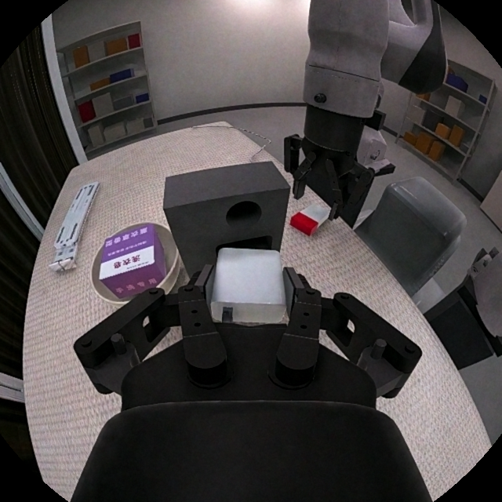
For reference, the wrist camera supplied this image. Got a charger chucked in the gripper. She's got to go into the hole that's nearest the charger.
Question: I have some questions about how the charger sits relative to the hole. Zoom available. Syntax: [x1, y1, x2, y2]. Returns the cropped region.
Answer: [190, 190, 330, 330]
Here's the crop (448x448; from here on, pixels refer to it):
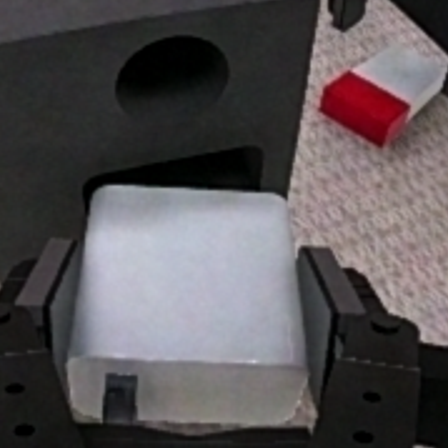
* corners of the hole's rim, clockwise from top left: (79, 177), (266, 142), (258, 205), (90, 239)
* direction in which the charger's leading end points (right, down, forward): [0.01, -0.69, 0.73]
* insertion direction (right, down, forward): [-0.26, -0.75, 0.61]

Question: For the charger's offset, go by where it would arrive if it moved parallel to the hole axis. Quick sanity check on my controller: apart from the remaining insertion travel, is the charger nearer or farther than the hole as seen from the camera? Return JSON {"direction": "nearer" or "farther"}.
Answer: {"direction": "nearer"}

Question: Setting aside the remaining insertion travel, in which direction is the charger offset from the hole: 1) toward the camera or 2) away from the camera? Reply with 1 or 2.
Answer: 1
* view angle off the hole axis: 52 degrees
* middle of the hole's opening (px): (175, 192)

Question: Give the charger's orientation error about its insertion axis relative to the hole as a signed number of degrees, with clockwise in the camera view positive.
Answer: 4°
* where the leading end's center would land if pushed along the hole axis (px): (174, 181)
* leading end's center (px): (188, 225)

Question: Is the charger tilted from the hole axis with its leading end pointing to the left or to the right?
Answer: right

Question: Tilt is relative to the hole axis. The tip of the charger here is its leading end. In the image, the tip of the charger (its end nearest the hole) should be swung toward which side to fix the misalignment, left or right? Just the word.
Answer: left
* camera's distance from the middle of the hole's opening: 18.6 cm
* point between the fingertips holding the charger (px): (189, 290)

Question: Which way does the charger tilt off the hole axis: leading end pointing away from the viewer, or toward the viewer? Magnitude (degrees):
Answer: away, 11 degrees

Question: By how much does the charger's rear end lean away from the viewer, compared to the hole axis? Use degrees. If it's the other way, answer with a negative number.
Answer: -11
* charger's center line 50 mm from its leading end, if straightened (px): (246, 404)

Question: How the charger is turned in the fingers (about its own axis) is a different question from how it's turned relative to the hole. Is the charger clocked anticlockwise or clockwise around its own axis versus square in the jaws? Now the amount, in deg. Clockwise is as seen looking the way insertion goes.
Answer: clockwise, 2 degrees
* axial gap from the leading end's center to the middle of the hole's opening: 15 mm
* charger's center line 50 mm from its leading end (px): (186, 397)
